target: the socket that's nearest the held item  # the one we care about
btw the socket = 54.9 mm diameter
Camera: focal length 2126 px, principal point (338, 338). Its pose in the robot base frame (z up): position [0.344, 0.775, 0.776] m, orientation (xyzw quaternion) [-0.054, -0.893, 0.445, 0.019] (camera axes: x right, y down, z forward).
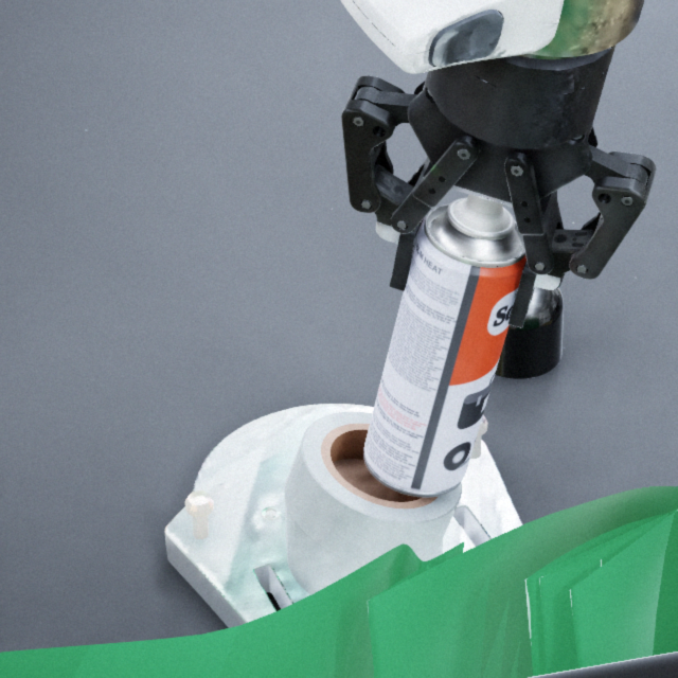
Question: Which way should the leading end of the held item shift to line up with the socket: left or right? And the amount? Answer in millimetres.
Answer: left, 14.3 mm
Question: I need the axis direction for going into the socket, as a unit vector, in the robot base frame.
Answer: [0.32, 0.00, -0.95]
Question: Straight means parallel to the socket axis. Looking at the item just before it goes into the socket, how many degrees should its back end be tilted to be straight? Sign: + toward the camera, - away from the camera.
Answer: -3°
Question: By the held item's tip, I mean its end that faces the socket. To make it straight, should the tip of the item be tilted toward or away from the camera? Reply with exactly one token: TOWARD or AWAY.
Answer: TOWARD
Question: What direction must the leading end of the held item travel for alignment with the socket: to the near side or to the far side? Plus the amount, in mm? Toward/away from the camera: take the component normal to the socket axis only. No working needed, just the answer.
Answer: near side, 6.5 mm
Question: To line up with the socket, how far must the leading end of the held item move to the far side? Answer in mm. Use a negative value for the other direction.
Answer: -6.5
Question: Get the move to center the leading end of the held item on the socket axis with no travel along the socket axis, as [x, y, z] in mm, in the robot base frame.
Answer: [14.9, 0.6, 5.0]
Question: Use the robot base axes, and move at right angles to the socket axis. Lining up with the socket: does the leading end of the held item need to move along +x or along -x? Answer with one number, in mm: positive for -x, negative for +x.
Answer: -14.9
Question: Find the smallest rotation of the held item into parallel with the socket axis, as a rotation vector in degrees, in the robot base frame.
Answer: [0, -7, 0]
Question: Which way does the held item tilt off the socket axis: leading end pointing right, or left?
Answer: right
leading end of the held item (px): (413, 464)
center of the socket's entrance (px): (382, 465)
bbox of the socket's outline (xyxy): [330, 429, 433, 502]
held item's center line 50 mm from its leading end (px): (435, 386)
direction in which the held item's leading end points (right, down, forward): [-0.19, 0.79, 0.58]
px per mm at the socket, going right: 2.0
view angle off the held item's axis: 52 deg
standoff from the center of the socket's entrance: 3.4 mm
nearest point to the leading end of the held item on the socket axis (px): (384, 460)
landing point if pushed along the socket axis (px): (411, 469)
